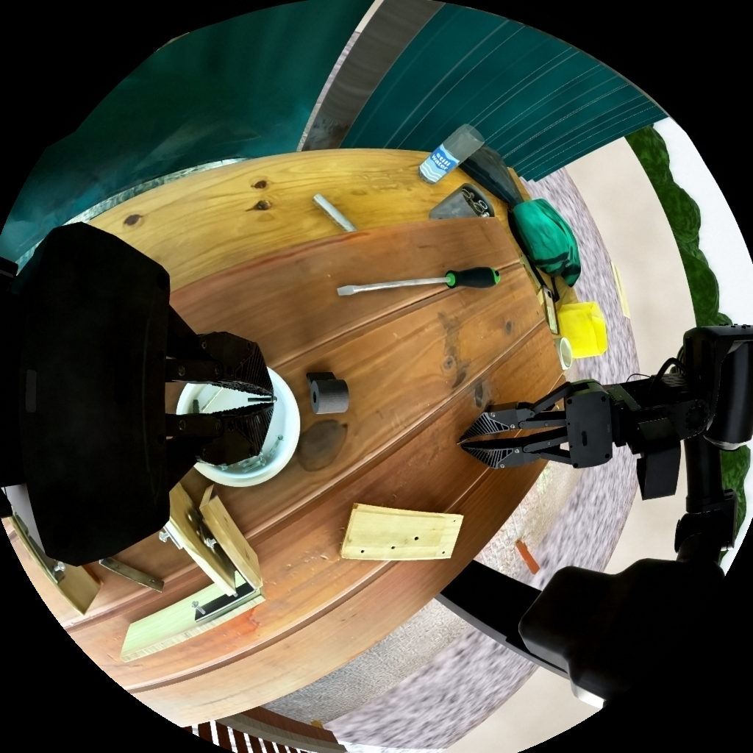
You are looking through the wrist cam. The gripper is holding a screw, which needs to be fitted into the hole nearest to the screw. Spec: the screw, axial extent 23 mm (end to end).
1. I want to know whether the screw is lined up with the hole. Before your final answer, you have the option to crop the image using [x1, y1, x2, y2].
[220, 330, 340, 450]
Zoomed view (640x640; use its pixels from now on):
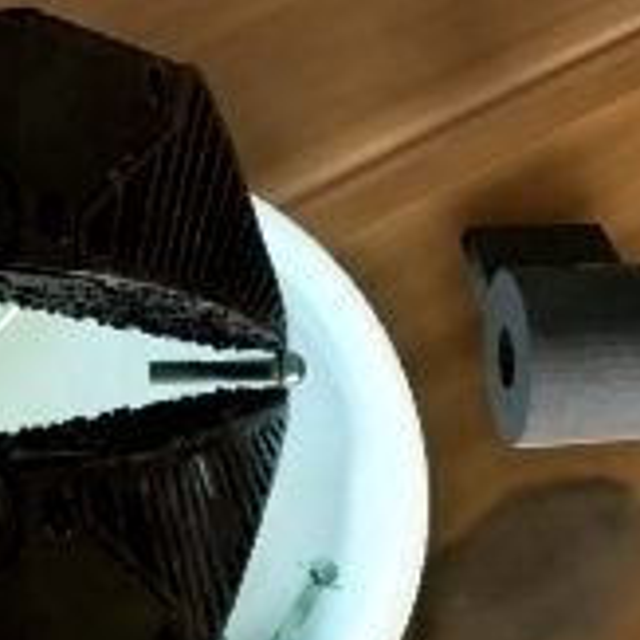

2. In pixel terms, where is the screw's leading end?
[306, 367]

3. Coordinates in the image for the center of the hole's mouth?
[506, 357]

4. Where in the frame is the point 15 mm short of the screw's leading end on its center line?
[202, 371]

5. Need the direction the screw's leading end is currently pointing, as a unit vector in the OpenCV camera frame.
[0.97, -0.03, 0.26]

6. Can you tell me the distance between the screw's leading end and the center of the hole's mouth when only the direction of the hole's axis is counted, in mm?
31.7 mm

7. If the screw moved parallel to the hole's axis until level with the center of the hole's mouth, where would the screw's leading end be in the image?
[521, 357]

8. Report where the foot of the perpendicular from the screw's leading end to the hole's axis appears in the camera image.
[299, 367]

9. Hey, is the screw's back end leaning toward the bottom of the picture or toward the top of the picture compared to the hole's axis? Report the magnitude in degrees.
Up, 1°

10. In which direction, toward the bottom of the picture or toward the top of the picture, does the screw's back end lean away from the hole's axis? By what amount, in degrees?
Up, 1°

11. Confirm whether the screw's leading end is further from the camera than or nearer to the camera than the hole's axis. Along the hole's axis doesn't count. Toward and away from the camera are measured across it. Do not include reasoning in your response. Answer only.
Nearer

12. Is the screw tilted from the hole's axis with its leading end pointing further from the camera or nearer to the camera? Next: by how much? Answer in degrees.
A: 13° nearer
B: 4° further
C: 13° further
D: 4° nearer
A

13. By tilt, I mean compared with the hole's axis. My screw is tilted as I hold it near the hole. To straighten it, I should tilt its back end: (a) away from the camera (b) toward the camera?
b

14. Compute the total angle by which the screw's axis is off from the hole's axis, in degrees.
13°
